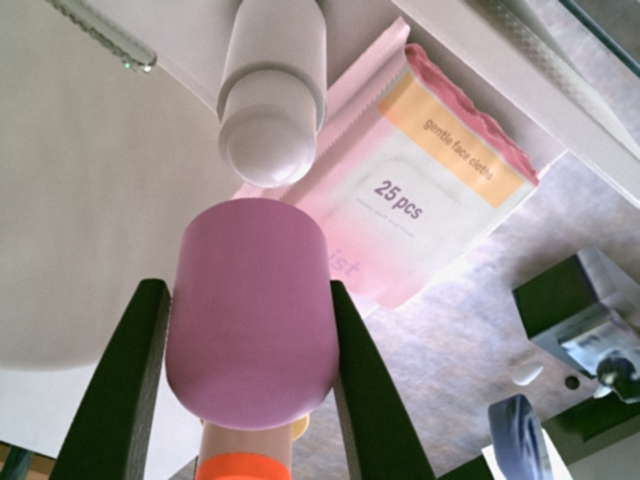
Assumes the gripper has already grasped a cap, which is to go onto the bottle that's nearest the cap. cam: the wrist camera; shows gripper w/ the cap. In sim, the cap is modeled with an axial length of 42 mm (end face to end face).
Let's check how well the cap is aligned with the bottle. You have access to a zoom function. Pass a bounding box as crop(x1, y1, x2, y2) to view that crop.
crop(130, 70, 440, 380)
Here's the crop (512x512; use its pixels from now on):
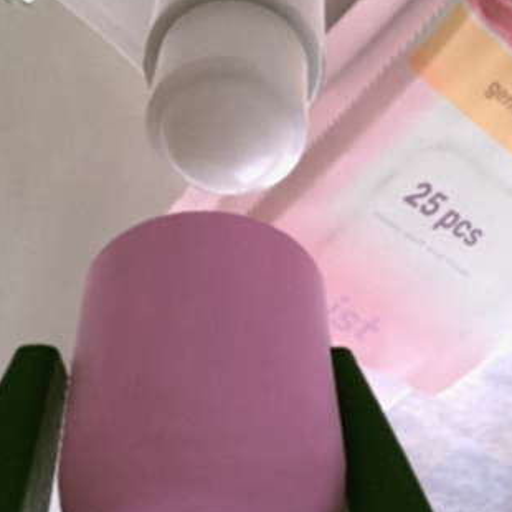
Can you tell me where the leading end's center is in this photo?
(205, 305)
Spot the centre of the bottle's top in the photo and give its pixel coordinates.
(223, 163)
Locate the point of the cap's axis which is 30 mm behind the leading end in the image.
(203, 466)
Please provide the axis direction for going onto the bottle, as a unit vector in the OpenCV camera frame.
[-0.01, -0.65, 0.76]
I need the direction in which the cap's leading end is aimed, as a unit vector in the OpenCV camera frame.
[-0.07, -0.67, 0.74]
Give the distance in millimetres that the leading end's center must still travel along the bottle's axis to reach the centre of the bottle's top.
38 mm
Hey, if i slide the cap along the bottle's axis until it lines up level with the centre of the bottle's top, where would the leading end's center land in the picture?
(221, 163)
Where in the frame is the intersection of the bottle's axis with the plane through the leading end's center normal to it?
(207, 305)
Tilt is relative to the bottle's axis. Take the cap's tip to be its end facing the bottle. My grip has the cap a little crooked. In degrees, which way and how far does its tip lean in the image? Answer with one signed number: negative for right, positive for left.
4°
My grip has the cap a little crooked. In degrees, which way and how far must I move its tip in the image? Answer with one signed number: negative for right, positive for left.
-4°
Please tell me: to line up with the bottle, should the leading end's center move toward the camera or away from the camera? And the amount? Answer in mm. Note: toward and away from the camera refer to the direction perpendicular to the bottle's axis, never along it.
0 mm
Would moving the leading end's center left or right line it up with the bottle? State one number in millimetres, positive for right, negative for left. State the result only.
0
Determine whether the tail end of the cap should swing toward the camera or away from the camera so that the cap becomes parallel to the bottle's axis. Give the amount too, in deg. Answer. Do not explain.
toward, 1 degree
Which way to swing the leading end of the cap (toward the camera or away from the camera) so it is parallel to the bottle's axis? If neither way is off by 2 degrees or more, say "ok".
ok
